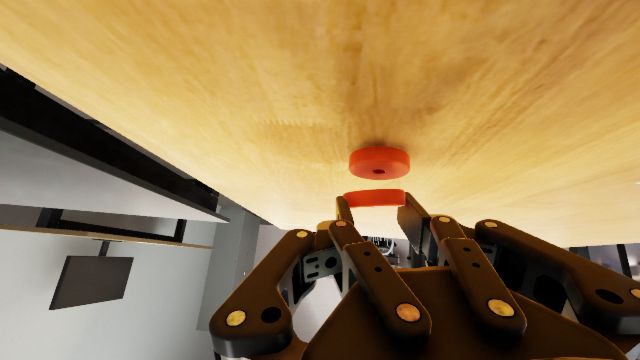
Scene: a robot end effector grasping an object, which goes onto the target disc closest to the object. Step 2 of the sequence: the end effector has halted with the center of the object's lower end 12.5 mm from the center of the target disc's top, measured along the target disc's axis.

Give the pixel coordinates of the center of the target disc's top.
[378, 171]

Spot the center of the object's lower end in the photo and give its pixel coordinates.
[373, 191]

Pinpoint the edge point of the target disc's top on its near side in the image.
[379, 160]

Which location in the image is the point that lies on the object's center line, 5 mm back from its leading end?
[373, 199]

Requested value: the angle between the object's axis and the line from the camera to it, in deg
85°

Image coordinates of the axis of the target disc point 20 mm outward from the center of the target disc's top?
[377, 203]

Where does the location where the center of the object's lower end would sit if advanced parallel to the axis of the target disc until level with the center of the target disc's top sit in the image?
[373, 172]

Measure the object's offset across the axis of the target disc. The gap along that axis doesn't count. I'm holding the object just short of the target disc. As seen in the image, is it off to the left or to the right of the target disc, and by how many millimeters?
To the left, 3.0 mm

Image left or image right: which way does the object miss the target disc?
Image left

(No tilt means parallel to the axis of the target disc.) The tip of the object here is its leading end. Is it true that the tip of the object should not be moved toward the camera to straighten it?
Yes

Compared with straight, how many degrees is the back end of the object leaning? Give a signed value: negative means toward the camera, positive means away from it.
+10°

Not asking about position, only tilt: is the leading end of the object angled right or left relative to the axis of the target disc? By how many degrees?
Left, 5°

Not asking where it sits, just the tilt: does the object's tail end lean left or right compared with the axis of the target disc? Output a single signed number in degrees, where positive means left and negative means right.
-5
